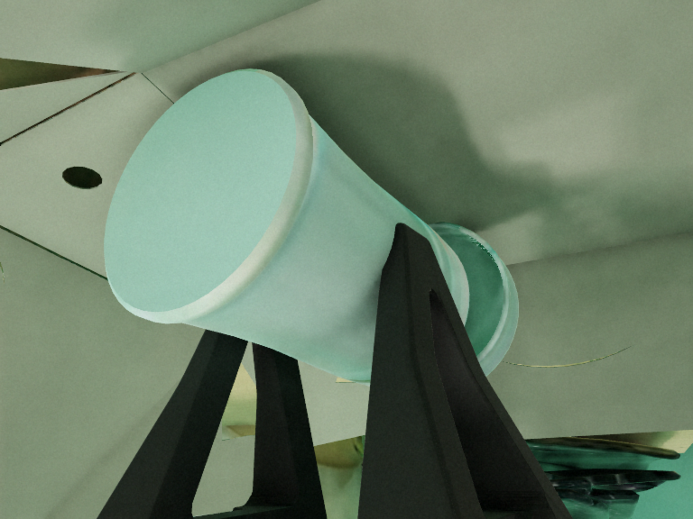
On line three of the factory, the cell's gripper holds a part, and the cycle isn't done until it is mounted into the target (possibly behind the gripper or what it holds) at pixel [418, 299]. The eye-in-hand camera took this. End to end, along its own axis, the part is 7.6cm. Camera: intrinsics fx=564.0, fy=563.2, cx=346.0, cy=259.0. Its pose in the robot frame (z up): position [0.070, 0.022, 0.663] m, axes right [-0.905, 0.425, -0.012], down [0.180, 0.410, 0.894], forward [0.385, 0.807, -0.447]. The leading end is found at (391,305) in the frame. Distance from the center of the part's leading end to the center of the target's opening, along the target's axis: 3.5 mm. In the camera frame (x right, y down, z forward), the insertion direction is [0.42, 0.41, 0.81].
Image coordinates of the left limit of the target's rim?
(342,312)
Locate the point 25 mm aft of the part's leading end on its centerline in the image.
(343,276)
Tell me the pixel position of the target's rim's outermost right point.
(503,284)
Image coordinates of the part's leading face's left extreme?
(323,320)
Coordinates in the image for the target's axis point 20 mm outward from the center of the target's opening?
(393,272)
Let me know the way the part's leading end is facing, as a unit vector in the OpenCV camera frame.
[0.54, 0.35, 0.77]
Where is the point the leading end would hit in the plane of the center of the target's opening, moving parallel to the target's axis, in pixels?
(395,309)
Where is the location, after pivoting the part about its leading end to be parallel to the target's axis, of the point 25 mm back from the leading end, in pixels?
(355,271)
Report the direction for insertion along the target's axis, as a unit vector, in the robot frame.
[0.00, 1.00, 0.00]
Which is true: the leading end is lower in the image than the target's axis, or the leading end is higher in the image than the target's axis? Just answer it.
Lower
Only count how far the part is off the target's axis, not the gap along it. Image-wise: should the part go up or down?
Up
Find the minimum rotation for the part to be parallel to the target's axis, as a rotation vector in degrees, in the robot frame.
[2, 0, -8]
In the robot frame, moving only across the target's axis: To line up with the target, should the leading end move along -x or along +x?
-x
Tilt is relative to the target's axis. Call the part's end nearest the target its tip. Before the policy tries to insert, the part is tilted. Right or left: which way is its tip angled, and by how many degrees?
Right, 8 degrees
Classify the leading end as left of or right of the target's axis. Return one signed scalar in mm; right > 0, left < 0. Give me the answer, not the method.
-7
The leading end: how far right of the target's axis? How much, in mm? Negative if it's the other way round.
-7
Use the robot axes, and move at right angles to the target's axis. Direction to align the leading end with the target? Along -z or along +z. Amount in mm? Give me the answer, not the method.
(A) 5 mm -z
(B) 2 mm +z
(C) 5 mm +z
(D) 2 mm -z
D
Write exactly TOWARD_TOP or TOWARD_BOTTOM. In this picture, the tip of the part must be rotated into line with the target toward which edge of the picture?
TOWARD_BOTTOM
